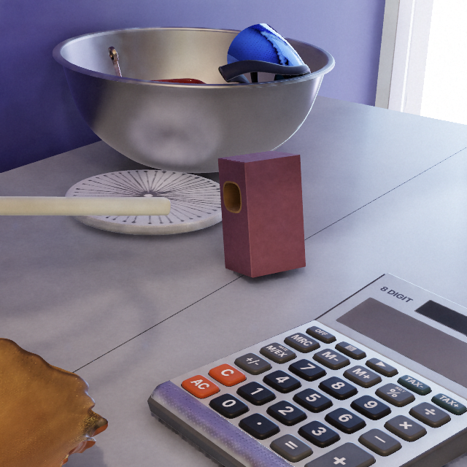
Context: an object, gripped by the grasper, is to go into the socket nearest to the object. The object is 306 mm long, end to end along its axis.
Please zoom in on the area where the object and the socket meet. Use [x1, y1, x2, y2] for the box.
[60, 100, 290, 330]
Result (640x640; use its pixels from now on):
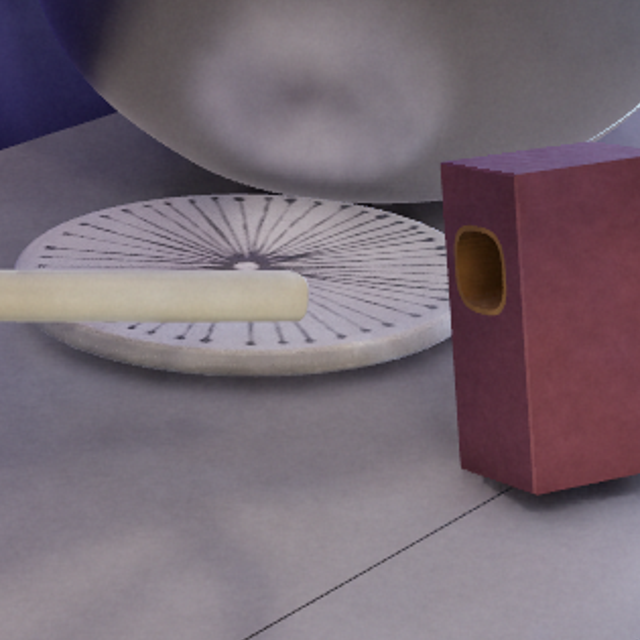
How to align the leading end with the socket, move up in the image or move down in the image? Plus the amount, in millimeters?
0.7 mm down
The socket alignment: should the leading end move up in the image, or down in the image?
Down
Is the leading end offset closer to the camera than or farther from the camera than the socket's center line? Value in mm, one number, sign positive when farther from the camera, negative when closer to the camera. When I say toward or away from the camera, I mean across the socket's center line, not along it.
-6.5
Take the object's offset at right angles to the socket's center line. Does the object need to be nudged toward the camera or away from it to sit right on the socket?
Away from it
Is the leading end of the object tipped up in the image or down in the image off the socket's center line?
Down
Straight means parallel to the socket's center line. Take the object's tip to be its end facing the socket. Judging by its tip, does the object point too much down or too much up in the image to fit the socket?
down
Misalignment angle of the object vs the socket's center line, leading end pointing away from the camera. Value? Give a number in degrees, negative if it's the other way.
2
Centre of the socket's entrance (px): [479, 270]
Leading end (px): [297, 296]
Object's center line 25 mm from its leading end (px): [171, 300]
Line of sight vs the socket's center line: 61°
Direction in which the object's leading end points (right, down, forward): [0.86, -0.04, 0.52]
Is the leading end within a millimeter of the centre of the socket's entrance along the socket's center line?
No
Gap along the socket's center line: 41.8 mm
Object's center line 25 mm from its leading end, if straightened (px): [171, 316]
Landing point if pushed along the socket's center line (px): [496, 263]
